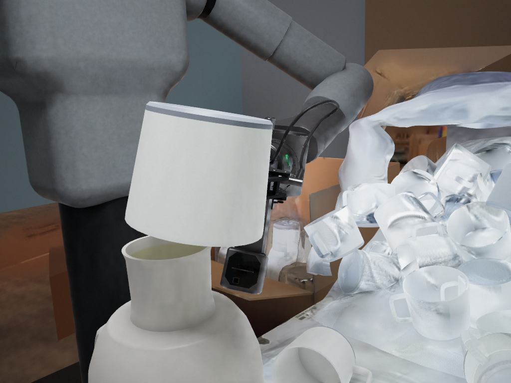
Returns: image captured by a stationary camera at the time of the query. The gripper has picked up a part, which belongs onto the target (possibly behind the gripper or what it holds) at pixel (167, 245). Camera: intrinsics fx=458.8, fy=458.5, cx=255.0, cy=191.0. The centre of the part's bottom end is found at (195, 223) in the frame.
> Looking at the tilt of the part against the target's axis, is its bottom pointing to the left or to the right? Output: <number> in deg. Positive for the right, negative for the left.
-11

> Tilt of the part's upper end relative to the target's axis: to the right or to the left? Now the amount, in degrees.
Right, 11°

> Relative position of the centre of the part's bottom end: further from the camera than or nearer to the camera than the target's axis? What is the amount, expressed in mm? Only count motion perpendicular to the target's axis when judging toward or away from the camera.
Nearer, 11.5 mm

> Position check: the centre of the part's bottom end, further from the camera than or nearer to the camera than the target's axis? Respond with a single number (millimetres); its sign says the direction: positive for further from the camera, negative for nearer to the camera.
-11.5
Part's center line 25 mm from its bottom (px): (200, 187)
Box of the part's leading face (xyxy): [125, 205, 262, 246]
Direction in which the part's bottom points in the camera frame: [-0.16, 0.97, 0.18]
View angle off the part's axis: 75°

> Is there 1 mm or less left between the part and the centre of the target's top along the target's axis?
No
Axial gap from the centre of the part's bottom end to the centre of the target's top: 16.8 mm
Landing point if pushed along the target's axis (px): (196, 247)
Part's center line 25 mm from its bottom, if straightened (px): (192, 187)
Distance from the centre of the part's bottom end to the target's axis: 22.5 mm
